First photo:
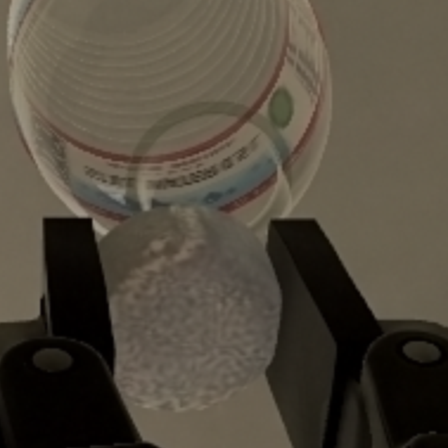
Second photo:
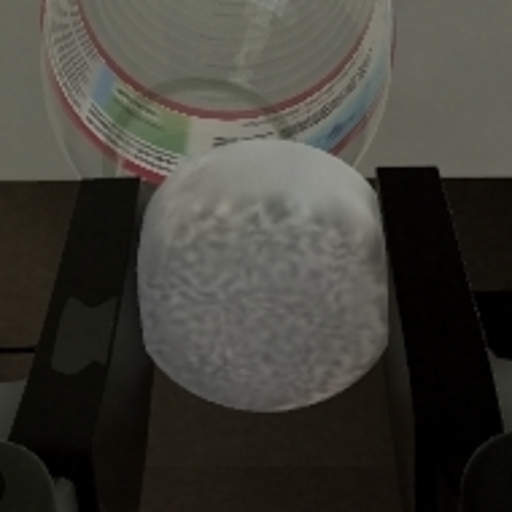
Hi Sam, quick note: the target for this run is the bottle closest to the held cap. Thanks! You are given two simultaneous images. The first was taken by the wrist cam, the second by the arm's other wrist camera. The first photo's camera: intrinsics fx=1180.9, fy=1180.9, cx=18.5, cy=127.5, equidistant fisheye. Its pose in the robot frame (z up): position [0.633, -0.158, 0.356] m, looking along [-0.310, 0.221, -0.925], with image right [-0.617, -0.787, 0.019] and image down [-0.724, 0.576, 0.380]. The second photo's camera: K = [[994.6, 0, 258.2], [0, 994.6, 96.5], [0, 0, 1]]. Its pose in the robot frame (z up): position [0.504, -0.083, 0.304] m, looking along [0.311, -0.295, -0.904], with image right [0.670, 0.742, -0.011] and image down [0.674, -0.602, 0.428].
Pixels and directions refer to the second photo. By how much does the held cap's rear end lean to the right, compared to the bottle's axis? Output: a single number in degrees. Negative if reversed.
-0.3

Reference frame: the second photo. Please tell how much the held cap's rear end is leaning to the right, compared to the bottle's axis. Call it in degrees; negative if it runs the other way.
-0.3

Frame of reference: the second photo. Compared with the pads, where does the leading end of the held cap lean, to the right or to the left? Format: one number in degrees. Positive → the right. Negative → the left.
0.1

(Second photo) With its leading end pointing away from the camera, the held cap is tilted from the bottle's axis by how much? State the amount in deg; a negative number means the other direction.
0.6

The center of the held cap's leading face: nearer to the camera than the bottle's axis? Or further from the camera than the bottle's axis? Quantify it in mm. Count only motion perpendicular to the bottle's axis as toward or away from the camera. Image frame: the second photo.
Nearer, 5.7 mm

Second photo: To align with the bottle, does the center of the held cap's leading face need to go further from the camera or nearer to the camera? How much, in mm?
Further, 5.7 mm

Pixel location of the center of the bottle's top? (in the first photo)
(221, 210)

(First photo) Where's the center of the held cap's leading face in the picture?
(175, 290)

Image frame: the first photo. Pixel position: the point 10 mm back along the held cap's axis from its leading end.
(185, 328)

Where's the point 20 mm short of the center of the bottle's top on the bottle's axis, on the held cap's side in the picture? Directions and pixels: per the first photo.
(245, 273)

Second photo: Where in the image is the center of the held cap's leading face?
(265, 249)

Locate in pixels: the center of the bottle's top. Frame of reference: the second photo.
(196, 208)

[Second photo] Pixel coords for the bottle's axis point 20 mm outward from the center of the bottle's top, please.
(184, 303)

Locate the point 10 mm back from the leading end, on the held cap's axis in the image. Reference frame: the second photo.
(264, 303)

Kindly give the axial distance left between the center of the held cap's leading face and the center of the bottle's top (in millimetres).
16.8 mm

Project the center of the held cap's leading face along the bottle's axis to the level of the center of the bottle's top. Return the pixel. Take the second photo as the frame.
(266, 174)

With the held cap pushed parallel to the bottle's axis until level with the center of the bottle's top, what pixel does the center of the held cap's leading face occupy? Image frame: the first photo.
(160, 236)

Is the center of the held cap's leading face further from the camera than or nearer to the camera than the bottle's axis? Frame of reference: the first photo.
Further

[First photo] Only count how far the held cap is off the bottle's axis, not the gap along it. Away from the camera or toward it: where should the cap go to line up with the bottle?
Toward it

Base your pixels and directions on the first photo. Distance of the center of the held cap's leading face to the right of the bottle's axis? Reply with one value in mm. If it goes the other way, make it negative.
-10.3
